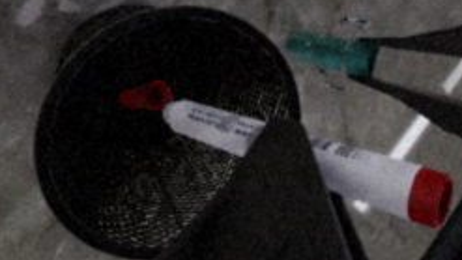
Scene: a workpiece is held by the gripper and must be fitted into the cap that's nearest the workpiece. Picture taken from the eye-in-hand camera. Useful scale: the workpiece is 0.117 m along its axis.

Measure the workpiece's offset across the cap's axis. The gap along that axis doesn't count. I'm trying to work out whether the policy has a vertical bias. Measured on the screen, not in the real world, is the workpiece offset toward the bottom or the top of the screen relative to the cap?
Bottom

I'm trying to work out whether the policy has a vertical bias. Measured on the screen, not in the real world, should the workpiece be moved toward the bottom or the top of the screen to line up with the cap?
Top

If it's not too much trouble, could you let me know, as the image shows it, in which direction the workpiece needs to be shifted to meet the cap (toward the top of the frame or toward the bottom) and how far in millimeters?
Toward the top of the frame, 7 mm

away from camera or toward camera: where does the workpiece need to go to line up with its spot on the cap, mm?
away from camera, 6 mm

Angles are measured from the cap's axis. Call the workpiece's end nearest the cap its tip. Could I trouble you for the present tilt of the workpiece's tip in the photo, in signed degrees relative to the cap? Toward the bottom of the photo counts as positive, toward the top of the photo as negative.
-13°
